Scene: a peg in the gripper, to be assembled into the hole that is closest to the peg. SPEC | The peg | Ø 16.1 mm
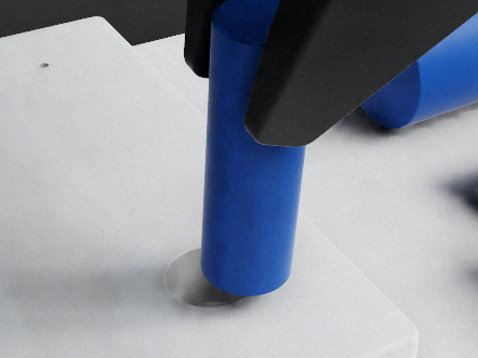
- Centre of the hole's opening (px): [211, 274]
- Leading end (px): [246, 265]
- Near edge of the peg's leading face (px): [247, 298]
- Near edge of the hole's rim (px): [211, 306]
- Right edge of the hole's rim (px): [257, 272]
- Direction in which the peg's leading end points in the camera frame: [-0.07, 0.84, 0.54]
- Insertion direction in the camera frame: [0.01, 0.87, 0.49]
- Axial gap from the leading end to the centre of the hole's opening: 5.4 mm
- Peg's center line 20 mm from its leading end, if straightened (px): [243, 170]
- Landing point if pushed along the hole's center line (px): [246, 289]
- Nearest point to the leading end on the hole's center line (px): [210, 251]

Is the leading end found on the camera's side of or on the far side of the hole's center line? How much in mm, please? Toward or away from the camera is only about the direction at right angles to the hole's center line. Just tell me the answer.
4.4 mm to the camera's side

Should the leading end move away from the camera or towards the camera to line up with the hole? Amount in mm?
4.4 mm away

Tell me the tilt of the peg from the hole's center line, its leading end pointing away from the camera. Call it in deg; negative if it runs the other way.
4

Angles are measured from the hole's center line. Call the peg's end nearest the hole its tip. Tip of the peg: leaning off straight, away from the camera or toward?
Away

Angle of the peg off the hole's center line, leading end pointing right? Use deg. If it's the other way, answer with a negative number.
-4
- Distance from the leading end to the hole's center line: 7.7 mm
